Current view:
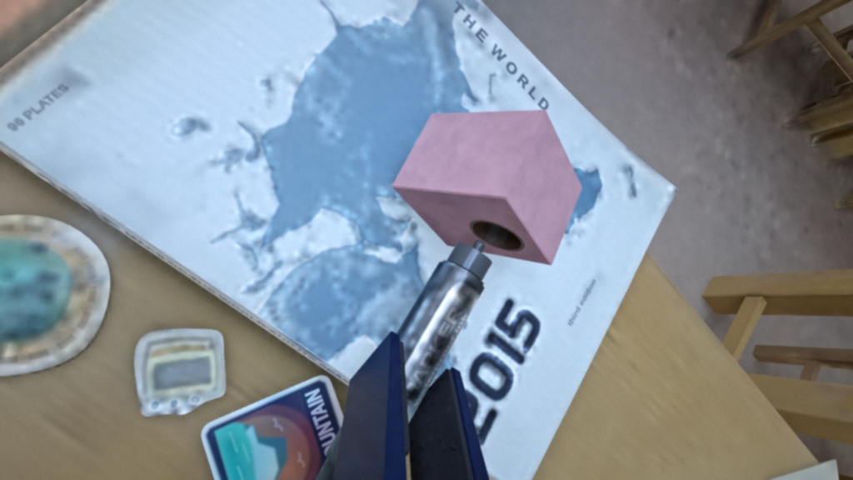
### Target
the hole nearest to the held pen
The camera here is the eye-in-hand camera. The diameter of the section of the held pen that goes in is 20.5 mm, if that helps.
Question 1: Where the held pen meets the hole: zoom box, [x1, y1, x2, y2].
[350, 150, 620, 420]
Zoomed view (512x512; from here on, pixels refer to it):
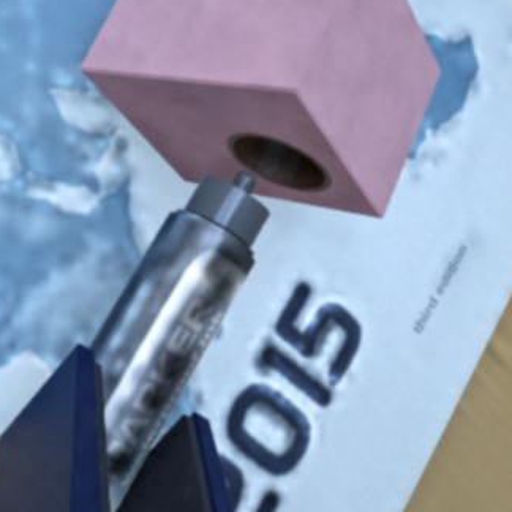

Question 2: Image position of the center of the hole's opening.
(278, 163)

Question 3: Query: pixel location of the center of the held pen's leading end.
(250, 172)

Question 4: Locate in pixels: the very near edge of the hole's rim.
(286, 145)

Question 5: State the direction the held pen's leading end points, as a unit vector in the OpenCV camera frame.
[0.51, -0.84, 0.17]

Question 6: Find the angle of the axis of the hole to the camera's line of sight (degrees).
68

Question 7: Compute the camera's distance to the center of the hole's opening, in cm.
20.7 cm

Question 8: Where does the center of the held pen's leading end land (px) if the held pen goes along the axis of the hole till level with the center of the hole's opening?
(264, 139)

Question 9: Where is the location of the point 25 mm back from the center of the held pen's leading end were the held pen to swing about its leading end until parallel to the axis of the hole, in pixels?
(201, 278)

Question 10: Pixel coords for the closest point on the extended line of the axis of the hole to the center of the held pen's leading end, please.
(264, 194)

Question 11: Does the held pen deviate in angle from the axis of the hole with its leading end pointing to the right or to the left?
right

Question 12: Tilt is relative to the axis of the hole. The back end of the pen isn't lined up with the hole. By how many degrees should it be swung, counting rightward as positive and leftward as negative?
+6°

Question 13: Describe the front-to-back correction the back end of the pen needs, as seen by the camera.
Leaning toward the camera

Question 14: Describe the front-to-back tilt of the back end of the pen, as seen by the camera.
Leaning away from the camera

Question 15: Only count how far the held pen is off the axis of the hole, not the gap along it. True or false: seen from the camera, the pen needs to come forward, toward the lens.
False

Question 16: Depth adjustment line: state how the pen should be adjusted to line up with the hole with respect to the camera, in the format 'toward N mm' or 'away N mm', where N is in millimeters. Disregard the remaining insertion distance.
away 9.0 mm
